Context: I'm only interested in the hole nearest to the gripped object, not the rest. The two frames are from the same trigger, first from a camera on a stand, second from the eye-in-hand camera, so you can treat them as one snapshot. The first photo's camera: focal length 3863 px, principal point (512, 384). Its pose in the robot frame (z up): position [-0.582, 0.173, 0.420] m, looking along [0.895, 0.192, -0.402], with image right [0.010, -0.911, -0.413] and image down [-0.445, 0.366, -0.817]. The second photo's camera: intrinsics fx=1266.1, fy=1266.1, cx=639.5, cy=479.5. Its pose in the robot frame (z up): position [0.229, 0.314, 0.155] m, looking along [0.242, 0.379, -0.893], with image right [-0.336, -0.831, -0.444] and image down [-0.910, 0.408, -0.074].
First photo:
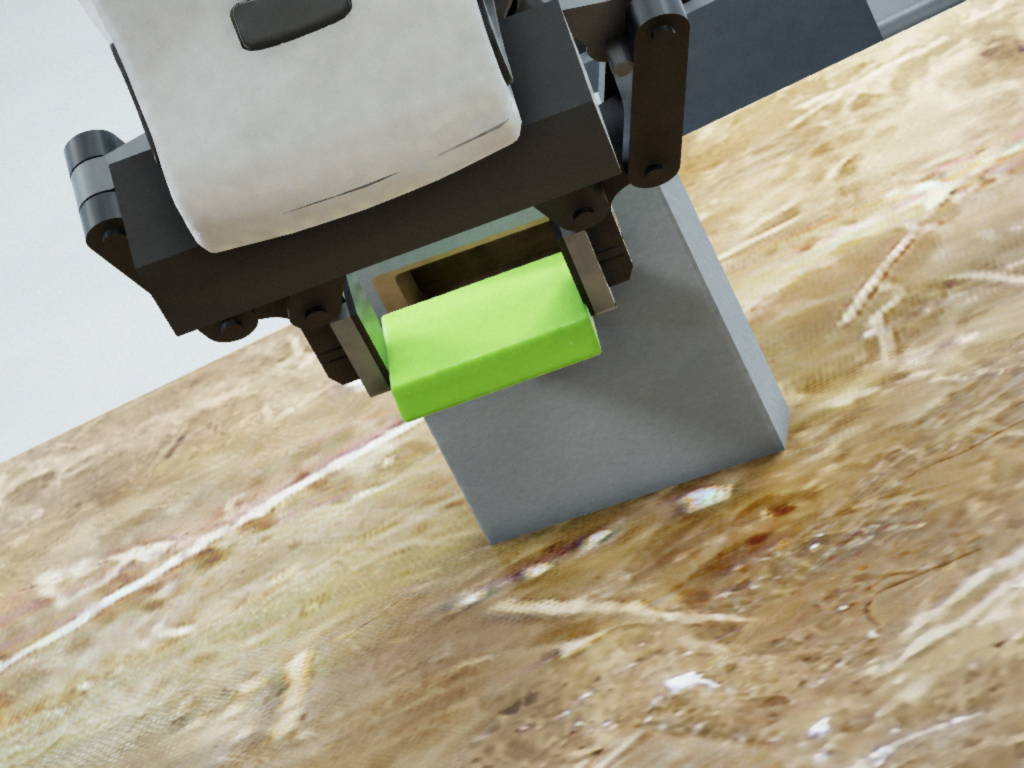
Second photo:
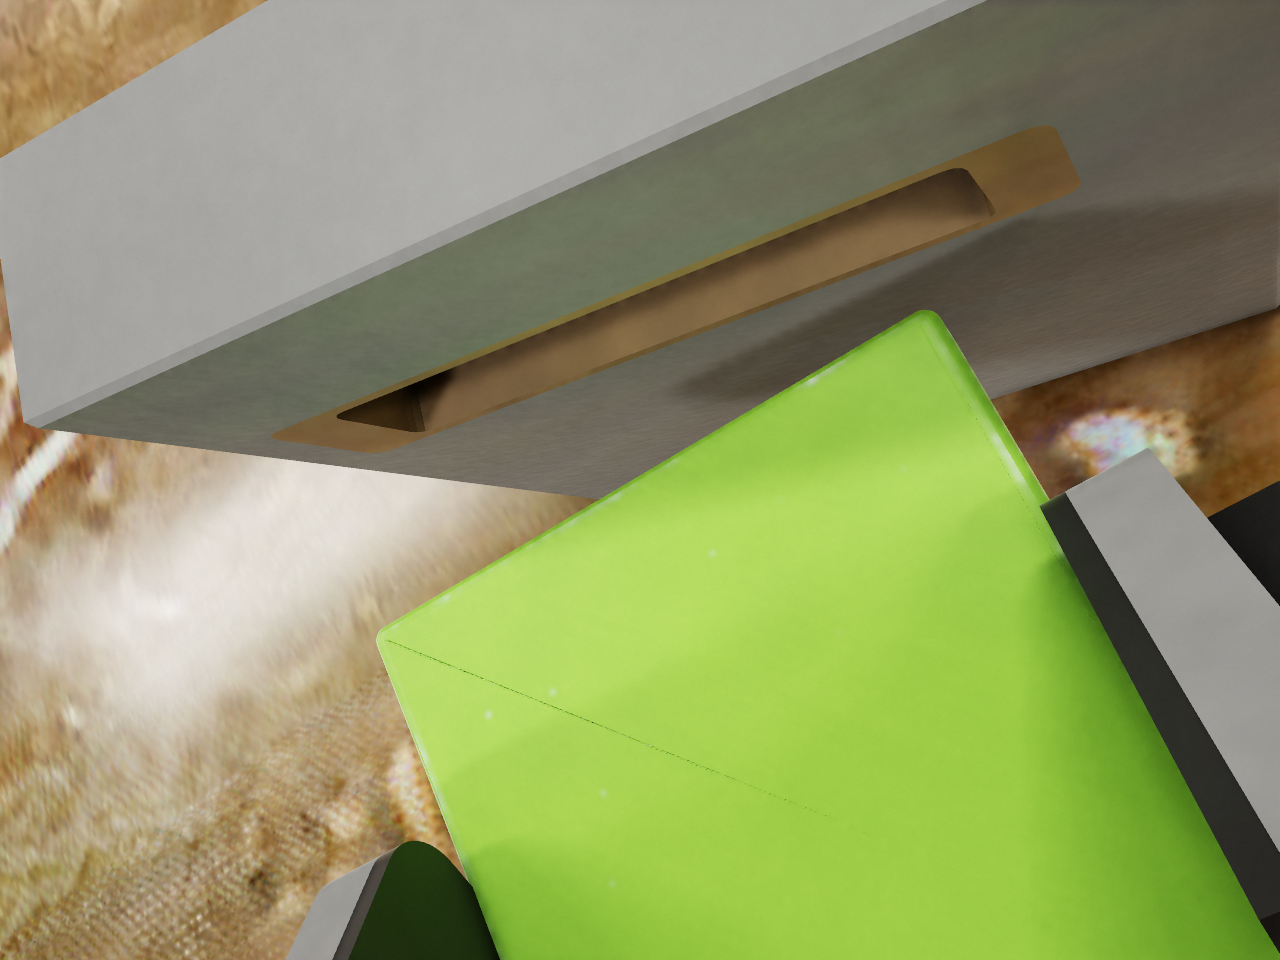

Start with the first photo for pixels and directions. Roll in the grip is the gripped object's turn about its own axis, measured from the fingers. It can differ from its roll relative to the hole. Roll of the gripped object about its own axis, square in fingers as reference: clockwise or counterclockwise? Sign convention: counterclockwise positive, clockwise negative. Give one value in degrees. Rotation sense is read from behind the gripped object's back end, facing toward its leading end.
0

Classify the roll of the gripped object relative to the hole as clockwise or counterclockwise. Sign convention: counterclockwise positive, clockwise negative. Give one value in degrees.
-5

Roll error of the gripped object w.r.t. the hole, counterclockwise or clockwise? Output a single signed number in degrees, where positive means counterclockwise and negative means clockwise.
-5

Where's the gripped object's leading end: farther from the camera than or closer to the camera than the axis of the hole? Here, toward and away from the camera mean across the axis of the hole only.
Farther

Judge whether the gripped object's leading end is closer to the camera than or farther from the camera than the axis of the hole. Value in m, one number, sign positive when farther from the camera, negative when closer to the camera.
0.0041

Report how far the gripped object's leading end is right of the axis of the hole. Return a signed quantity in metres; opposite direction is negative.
-0.0014

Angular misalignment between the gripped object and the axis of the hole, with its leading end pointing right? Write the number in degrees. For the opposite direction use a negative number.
-9

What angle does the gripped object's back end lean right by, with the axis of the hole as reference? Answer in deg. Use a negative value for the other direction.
9

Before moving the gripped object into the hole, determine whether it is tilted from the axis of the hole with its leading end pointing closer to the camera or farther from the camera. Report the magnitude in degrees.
11 degrees farther

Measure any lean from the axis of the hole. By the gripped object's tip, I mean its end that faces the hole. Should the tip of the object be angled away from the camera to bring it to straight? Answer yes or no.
no

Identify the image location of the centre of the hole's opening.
(498, 263)

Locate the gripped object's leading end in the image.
(481, 298)

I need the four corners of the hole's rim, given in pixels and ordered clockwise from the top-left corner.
(393, 275), (583, 208), (604, 250), (414, 316)

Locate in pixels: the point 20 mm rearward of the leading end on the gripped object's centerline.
(487, 328)

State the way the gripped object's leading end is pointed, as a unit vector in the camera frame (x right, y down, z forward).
[-0.07, -0.36, 0.93]

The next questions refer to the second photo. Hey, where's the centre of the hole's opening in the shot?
(646, 321)

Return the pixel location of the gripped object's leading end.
(652, 487)

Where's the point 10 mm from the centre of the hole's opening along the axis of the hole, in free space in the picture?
(677, 450)

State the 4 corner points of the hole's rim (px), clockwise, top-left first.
(328, 417), (962, 163), (999, 214), (421, 433)

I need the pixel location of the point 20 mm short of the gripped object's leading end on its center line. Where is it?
(768, 734)

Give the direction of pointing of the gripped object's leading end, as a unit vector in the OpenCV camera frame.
[-0.40, -0.86, 0.32]

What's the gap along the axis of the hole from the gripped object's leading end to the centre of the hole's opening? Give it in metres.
0.0116 m

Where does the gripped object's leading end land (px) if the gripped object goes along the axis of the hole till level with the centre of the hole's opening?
(618, 343)

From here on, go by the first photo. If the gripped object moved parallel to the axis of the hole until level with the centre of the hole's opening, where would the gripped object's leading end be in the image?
(488, 276)

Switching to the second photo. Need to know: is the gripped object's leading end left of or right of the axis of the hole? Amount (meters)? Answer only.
0.0024 m left
